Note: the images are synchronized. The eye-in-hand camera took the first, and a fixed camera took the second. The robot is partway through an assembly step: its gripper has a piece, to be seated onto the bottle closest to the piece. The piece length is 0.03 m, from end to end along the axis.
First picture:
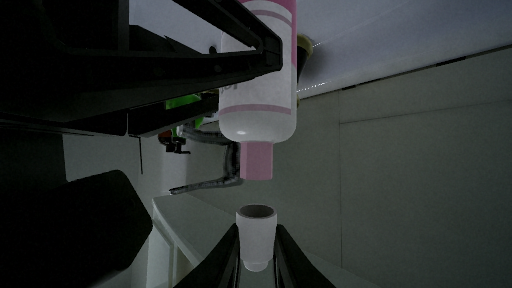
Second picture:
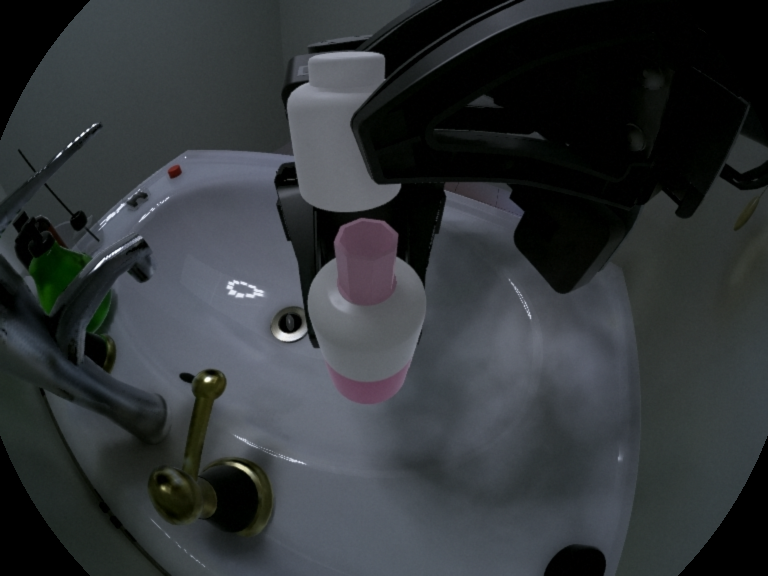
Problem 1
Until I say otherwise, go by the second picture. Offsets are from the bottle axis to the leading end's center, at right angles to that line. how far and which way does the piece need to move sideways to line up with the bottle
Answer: 4.1 mm right
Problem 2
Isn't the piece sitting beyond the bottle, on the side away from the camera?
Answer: No
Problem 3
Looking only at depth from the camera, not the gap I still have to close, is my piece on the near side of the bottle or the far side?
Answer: It's on the near side.
